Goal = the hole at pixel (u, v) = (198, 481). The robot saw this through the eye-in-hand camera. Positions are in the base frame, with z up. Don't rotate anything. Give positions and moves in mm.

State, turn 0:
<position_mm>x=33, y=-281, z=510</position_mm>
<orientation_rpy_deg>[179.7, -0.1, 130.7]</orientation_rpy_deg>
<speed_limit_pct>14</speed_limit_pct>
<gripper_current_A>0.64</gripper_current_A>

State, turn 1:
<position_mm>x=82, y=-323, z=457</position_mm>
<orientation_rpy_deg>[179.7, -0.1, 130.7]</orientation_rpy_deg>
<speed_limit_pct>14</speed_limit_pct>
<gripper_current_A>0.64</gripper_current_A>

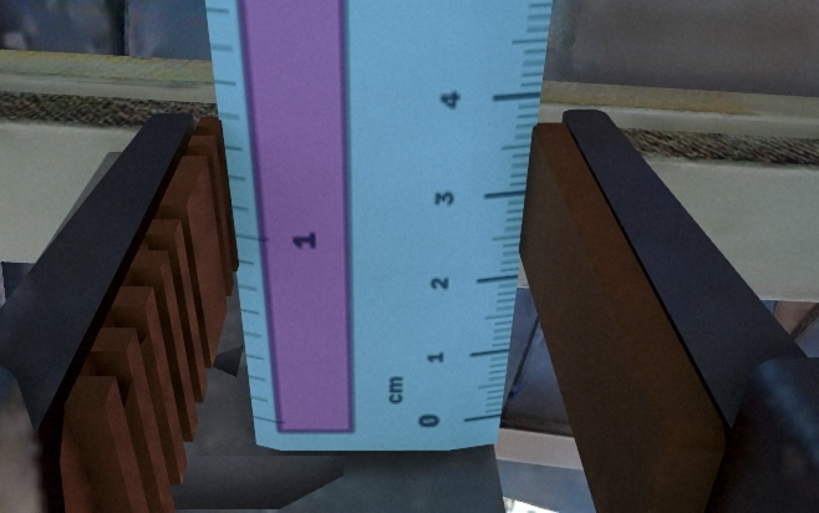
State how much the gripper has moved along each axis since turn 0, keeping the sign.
x=49, y=-42, z=-53
